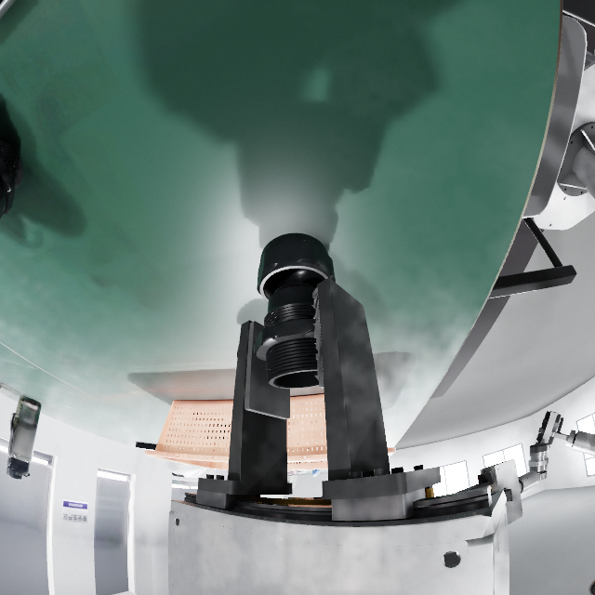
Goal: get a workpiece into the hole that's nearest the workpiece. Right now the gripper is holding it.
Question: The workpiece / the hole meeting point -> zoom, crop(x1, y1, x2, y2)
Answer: crop(170, 240, 370, 440)
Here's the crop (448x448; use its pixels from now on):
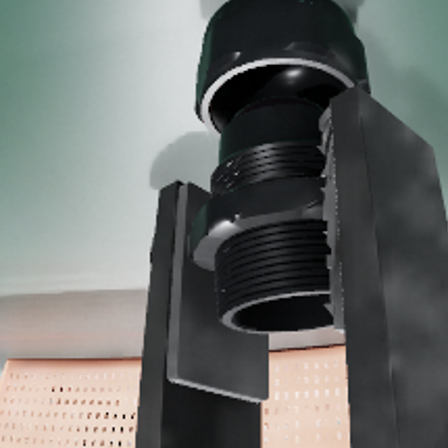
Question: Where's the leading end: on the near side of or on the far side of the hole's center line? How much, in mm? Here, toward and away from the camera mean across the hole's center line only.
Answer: near side, 0.2 mm
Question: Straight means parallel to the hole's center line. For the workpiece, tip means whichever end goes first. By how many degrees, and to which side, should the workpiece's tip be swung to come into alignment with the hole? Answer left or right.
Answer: 4 degrees, right
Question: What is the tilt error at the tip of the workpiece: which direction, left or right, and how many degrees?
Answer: Left, 4°
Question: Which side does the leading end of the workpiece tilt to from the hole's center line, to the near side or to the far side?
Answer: near side
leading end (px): (278, 120)
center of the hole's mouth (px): (282, 112)
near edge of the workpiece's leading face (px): (277, 92)
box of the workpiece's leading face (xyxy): [229, 92, 327, 145]
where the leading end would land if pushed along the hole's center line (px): (278, 111)
